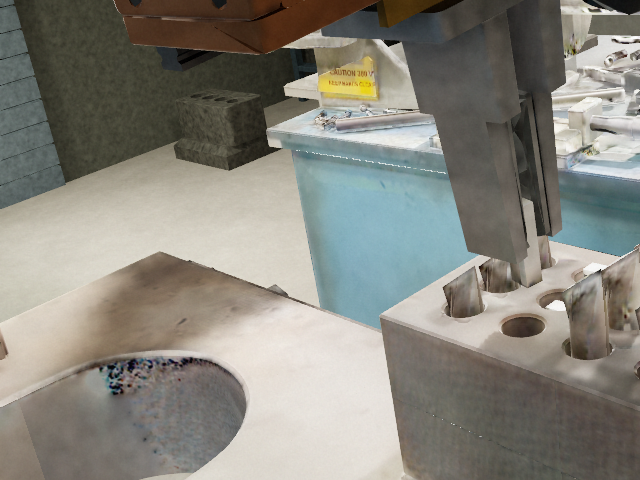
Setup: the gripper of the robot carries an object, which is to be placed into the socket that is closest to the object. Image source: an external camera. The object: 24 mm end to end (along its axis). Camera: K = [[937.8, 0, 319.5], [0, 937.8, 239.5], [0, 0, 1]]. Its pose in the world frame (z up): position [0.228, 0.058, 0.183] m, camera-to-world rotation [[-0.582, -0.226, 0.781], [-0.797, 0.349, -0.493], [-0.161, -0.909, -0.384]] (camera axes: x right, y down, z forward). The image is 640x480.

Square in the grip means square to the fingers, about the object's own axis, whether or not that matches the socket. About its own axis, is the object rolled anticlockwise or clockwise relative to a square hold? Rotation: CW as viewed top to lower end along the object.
clockwise

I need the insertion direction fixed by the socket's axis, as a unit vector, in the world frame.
[0.00, 0.00, -1.00]

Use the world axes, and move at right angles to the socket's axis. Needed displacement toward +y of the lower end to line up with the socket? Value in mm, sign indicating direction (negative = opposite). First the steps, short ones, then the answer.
Move to the right ≈ -2.0 mm, along [-0.71, -0.70, 0.00]
Move away from the viewer ≈ -2.0 mm, along [0.70, -0.71, 0.00]
y: -2.0 × -0.7 + -2.0 × -0.71 = 2.8 mm
=> 2.8

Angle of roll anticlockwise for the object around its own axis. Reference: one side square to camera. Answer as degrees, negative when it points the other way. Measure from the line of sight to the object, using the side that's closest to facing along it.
35

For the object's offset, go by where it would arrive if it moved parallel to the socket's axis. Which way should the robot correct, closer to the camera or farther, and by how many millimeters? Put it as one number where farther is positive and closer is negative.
-2.0 mm

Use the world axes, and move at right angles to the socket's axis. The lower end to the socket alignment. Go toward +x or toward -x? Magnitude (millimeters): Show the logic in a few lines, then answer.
Move to the right ≈ -2.0 mm, along [-0.71, -0.70, 0.00]
Move away from the viewer ≈ -2.0 mm, along [0.70, -0.71, 0.00]
x: -2.0 × -0.71 + -2.0 × 0.7 = 0.0 mm
=> 0.0 mm

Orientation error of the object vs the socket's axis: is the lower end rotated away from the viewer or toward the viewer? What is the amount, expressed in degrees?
away, 6°

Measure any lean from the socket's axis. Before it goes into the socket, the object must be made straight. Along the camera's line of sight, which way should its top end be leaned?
Away from the camera

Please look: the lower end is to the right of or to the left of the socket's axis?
right

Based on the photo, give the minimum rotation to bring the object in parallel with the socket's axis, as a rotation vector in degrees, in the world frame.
[5, 2, 0]

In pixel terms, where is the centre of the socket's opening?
[522, 325]

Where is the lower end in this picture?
[526, 281]

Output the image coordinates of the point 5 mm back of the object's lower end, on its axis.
[524, 265]

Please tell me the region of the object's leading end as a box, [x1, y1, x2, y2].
[510, 272, 542, 289]

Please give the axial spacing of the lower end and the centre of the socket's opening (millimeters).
12.1 mm

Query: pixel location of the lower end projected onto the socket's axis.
[519, 285]

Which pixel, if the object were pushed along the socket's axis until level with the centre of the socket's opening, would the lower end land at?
[529, 321]
